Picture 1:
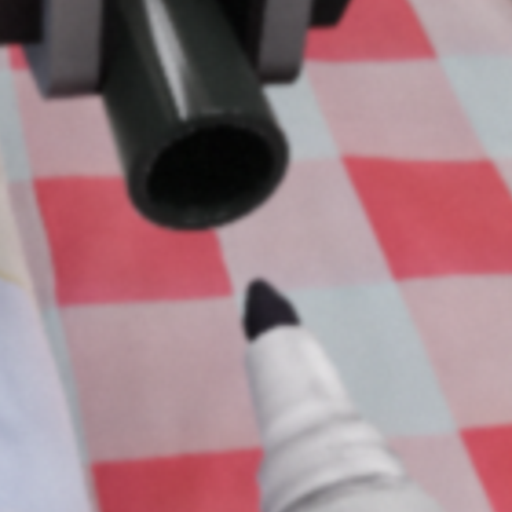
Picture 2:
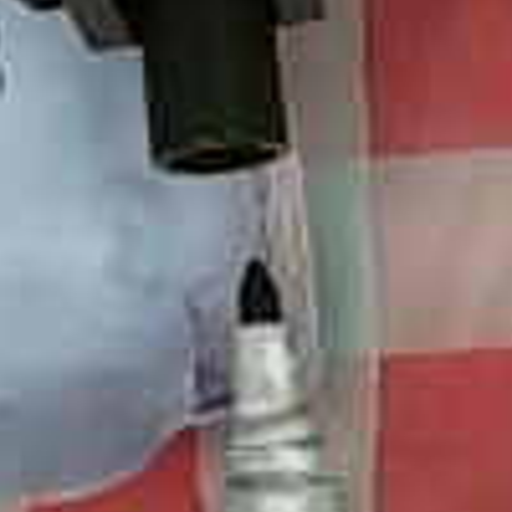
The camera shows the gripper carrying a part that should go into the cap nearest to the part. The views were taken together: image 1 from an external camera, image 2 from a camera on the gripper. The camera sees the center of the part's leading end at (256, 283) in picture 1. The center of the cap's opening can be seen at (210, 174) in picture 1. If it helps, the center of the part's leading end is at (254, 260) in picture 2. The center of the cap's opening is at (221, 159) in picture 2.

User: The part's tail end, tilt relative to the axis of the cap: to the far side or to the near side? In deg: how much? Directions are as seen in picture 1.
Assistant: 2 deg to the far side
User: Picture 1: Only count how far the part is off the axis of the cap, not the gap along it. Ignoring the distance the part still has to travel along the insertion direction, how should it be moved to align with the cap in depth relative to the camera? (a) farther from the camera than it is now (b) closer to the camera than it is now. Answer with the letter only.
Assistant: b
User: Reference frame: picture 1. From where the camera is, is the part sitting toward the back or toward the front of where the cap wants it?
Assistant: back
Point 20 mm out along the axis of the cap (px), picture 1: (271, 334)
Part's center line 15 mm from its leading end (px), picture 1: (306, 418)
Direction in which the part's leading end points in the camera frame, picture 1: [-0.23, -0.69, 0.68]
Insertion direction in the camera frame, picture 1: [-0.23, -0.67, 0.71]
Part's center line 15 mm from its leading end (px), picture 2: (269, 389)
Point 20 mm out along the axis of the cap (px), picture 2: (242, 337)
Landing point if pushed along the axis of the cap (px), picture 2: (243, 163)
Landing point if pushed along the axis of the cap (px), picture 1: (224, 200)
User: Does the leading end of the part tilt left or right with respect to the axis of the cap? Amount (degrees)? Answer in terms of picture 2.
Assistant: 0 deg
